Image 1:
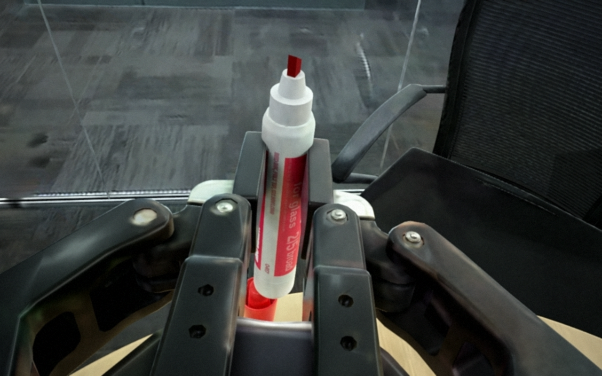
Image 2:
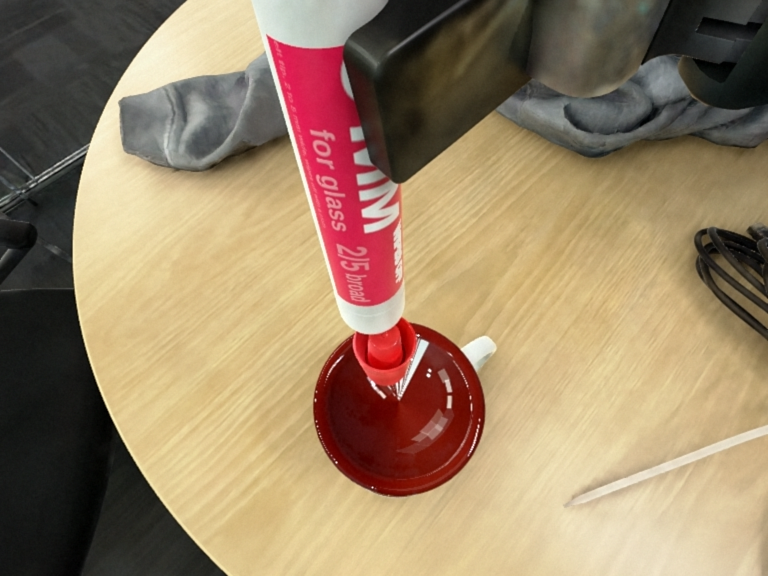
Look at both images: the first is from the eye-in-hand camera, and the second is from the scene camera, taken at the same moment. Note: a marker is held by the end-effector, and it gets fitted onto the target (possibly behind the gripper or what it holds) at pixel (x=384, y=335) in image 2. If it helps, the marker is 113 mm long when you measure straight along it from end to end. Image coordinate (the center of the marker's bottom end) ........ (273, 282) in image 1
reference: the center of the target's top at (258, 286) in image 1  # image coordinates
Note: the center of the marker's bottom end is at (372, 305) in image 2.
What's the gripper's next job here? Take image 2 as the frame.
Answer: Swing the marker's top 3° closer to the camera, pivoting on its lower end. Move the marker 0.003 m right and 0.007 m closer to the camera. Then slide it straight on.
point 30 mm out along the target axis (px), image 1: (256, 245)
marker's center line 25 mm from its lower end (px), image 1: (276, 248)
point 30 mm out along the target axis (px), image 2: (381, 290)
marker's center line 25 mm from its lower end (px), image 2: (364, 257)
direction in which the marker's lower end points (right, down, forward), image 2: [0.04, 0.48, 0.88]
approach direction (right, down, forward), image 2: [0.02, 0.43, 0.90]
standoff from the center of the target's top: 0.006 m
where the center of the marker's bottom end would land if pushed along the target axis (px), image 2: (373, 313)
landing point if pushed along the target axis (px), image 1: (273, 289)
